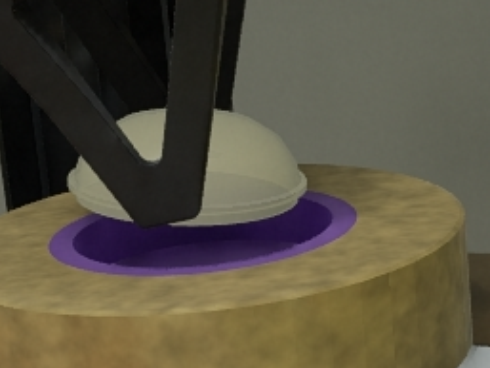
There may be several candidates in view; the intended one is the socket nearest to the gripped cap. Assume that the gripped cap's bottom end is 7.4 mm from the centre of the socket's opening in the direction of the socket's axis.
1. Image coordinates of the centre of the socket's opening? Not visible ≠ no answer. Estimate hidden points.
[202, 228]
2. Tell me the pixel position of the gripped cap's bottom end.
[187, 196]
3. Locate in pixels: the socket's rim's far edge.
[198, 195]
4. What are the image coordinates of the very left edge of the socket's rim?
[72, 242]
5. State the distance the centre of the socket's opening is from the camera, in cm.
42.4 cm
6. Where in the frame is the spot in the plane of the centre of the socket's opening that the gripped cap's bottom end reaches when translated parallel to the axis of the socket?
[190, 225]
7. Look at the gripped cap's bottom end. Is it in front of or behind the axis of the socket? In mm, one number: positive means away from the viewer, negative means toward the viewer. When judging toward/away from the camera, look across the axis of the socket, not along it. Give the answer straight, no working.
4
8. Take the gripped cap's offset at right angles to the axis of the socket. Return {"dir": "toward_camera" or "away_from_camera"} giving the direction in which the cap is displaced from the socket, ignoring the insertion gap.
{"dir": "away_from_camera"}
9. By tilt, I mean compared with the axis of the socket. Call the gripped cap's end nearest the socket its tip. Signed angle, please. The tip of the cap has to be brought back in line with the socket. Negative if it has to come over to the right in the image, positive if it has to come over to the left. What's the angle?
-7°
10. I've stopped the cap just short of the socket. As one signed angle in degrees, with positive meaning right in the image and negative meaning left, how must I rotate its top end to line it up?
-7°
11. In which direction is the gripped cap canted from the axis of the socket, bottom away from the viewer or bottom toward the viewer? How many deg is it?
0°
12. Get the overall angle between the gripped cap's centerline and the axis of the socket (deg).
7°
